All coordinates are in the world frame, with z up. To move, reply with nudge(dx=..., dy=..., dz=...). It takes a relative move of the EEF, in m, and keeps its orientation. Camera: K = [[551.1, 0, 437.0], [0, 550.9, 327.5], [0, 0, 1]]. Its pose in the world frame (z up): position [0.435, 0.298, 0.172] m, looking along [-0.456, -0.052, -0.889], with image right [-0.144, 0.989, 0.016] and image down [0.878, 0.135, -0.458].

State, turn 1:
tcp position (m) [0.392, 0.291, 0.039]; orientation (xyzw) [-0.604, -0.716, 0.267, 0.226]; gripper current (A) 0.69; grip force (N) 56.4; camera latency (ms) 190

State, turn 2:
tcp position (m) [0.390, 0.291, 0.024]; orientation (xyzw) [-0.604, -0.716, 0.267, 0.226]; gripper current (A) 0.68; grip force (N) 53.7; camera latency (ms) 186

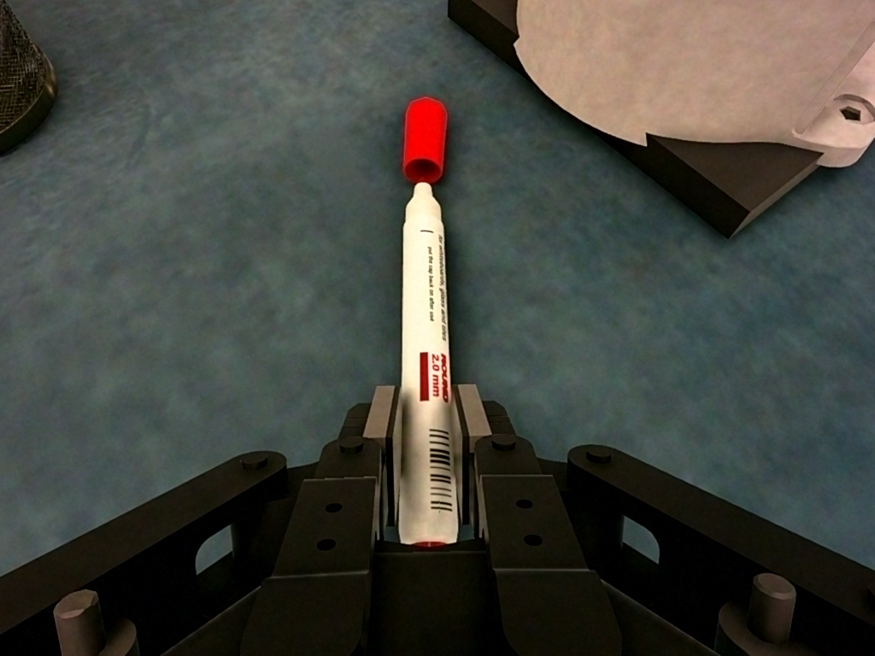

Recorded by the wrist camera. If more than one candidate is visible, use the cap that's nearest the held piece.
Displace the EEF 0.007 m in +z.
nudge(dx=0.000, dy=0.000, dz=0.007)
